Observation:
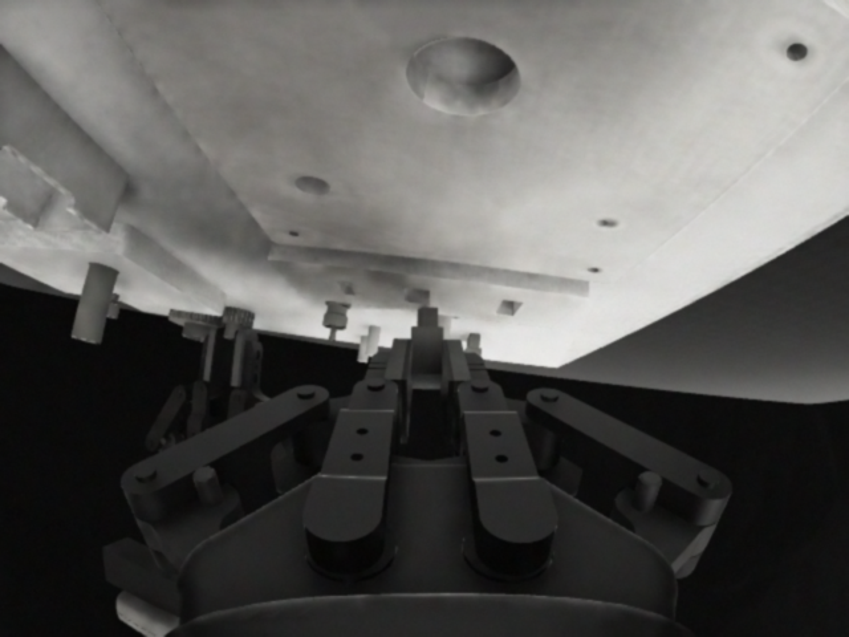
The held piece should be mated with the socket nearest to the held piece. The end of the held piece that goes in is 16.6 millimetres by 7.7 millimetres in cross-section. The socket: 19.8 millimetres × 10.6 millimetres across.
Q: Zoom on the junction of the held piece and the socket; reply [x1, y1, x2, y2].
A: [350, 270, 490, 410]
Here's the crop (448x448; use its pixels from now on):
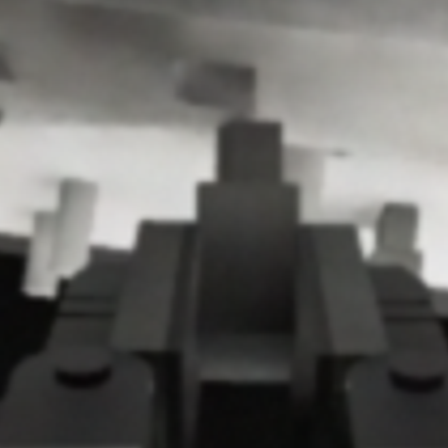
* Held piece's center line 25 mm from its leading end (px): [245, 344]
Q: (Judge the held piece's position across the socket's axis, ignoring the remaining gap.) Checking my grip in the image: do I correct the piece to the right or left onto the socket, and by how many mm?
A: Left, 5.4 mm
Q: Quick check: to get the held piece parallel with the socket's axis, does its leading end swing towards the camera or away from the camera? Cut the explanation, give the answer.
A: Towards
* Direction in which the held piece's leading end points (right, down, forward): [0.02, -0.92, 0.40]
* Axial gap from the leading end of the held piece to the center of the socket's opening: 7.3 mm
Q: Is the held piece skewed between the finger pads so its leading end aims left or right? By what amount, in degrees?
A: 0°
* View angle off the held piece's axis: 66°
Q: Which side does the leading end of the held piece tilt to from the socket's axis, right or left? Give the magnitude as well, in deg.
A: Left, 6°
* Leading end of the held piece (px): [248, 149]
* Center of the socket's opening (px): [212, 87]
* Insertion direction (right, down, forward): [0.13, -0.96, 0.23]
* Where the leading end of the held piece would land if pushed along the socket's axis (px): [255, 92]
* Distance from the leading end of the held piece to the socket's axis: 5.4 mm
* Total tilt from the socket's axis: 12°
